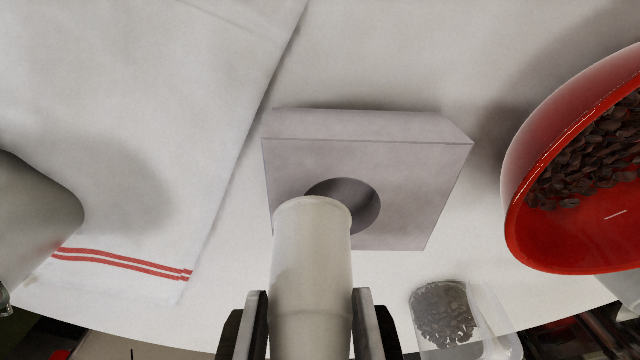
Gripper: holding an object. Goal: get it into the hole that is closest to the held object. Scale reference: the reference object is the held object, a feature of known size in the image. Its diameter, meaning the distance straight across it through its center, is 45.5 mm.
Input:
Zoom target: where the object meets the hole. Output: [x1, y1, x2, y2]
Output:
[170, 50, 480, 360]
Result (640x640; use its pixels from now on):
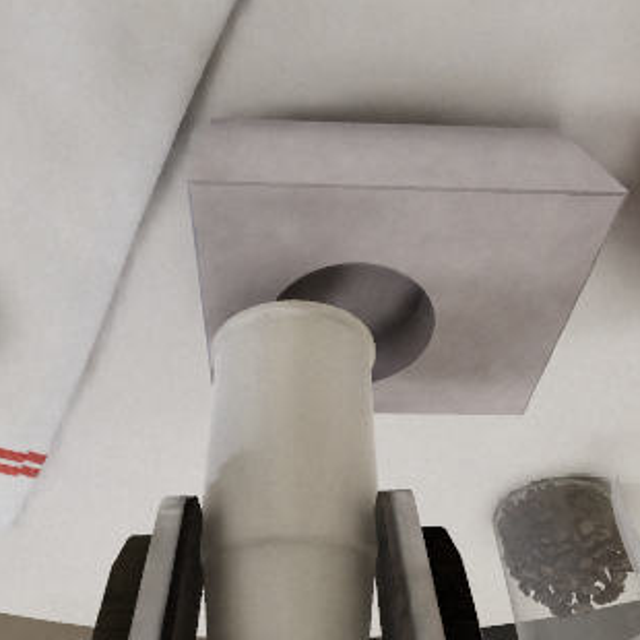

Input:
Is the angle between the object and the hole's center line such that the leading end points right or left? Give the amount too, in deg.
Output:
0°

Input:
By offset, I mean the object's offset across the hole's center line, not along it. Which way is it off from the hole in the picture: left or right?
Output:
Left

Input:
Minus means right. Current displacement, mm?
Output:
16.8 mm
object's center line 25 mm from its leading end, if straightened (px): (292, 429)

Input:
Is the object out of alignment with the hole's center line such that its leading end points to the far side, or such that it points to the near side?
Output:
near side

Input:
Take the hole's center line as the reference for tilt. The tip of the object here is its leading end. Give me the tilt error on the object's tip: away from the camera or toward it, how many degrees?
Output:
Toward the camera, 8°
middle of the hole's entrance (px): (350, 330)
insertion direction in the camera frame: [-0.01, -0.60, 0.80]
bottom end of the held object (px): (293, 352)
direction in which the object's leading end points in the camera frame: [-0.03, -0.71, 0.70]
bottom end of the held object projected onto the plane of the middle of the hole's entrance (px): (293, 330)

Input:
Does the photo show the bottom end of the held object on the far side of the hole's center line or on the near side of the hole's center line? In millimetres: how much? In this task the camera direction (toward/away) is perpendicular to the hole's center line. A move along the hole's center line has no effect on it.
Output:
1.1 mm to the near side

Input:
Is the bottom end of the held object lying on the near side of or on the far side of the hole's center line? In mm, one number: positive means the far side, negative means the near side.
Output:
-1.1
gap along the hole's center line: 9.0 mm
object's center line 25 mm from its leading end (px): (293, 437)
